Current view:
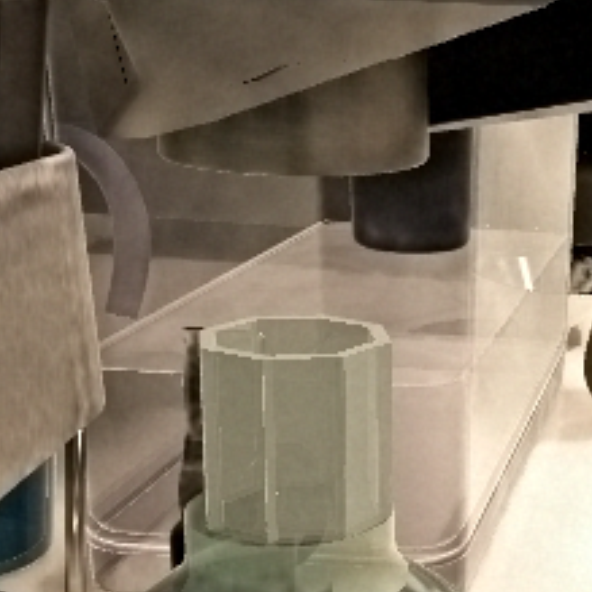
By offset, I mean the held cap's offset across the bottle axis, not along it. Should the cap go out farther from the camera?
Yes
